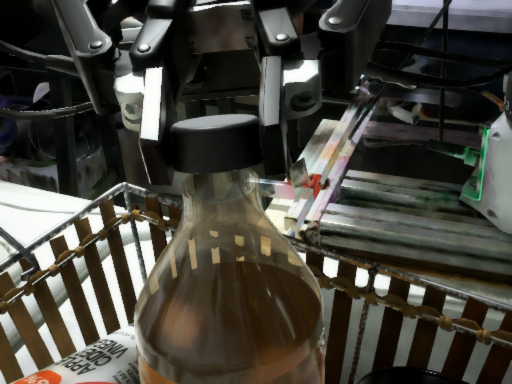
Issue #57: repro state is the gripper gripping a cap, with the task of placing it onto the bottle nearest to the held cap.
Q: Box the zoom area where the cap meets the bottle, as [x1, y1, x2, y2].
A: [150, 100, 280, 230]
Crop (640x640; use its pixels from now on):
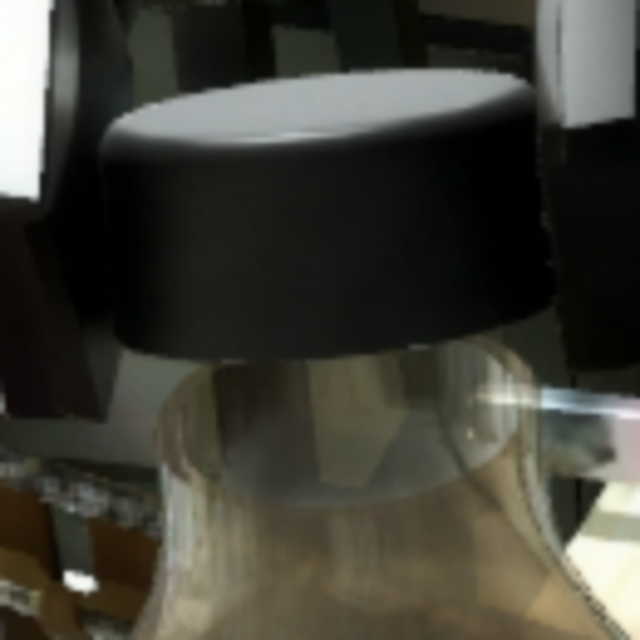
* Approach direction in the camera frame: [0.05, 0.85, 0.52]
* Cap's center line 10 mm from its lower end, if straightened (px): [327, 178]

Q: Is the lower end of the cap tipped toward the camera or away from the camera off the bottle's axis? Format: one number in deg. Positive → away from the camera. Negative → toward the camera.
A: -18

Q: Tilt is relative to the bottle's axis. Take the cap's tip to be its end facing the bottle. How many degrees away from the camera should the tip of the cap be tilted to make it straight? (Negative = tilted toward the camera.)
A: 18°
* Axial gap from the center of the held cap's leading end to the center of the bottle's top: 0.74 cm
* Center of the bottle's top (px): [350, 414]
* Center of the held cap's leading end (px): [339, 313]
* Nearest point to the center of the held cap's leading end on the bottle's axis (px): [341, 317]
